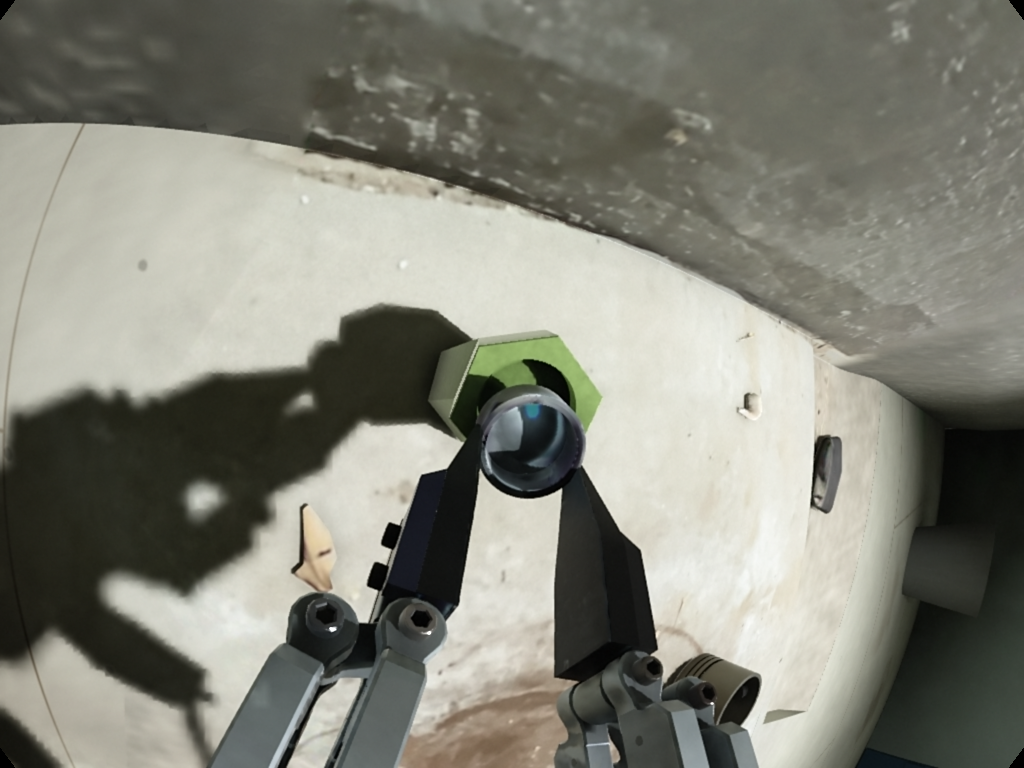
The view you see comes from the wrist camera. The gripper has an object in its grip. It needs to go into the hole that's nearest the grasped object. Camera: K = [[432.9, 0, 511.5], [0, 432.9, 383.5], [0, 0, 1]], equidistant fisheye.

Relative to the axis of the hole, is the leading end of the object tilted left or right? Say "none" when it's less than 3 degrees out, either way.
none

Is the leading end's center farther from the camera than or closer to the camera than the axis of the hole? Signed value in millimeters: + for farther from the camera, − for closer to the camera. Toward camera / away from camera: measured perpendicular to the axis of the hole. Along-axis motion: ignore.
5.4

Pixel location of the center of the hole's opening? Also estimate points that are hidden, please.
(527, 408)

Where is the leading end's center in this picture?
(524, 432)

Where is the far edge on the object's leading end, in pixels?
(539, 474)

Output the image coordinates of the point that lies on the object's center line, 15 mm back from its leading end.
(530, 448)

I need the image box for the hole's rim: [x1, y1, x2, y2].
[476, 359, 575, 455]

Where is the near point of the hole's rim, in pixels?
(510, 361)

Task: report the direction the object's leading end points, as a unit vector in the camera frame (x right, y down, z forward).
[-0.10, -0.18, 0.98]

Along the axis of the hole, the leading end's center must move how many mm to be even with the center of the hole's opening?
4.1 mm

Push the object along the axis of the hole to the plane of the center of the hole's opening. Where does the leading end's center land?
(522, 428)

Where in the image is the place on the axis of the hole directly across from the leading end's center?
(528, 411)
